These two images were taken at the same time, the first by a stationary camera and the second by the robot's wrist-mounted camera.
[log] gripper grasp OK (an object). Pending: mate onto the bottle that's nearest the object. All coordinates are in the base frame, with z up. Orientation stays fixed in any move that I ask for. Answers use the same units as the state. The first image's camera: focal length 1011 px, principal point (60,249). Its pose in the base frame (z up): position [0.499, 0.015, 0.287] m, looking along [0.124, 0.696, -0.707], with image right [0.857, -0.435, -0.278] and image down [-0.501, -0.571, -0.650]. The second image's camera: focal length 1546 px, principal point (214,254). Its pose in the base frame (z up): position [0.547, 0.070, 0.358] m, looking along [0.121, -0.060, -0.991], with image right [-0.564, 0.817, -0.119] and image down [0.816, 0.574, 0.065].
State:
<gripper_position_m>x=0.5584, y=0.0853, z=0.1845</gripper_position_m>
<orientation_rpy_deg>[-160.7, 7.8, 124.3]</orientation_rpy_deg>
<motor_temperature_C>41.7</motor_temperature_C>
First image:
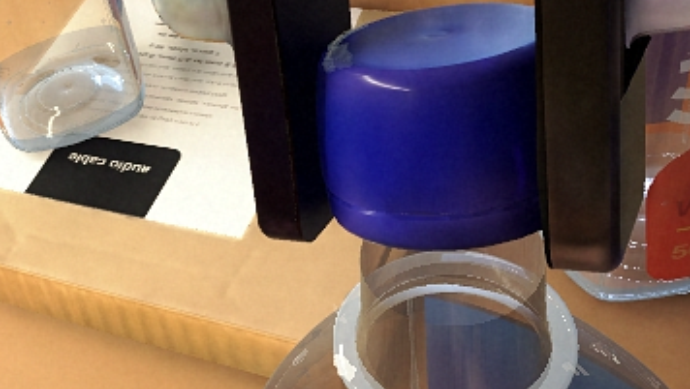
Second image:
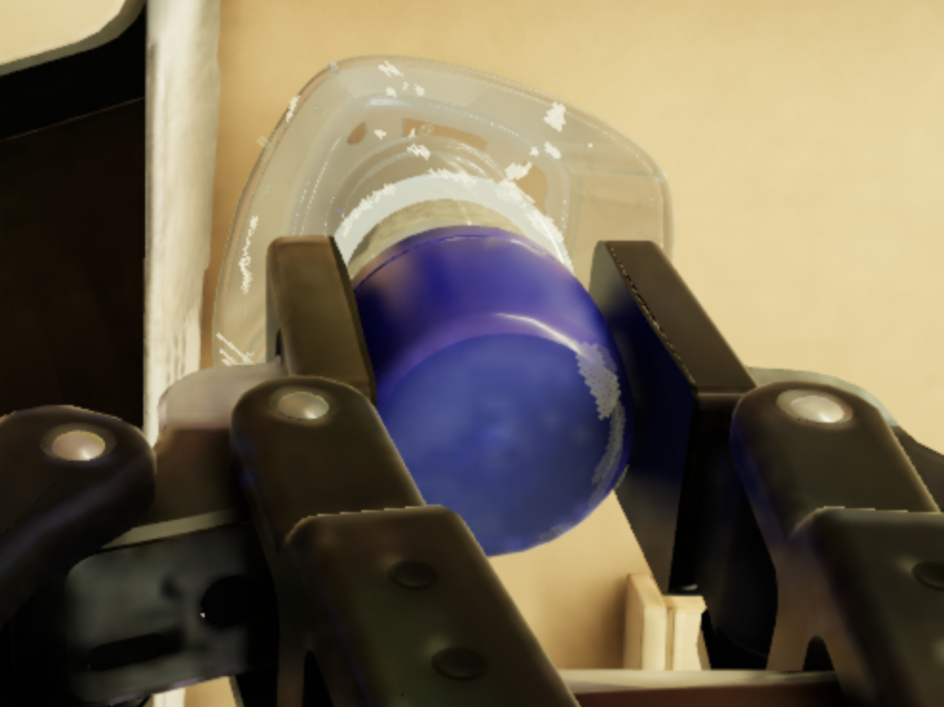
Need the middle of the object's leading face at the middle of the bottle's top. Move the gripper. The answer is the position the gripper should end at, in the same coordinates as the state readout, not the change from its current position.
x=0.5571, y=0.0840, z=0.1756
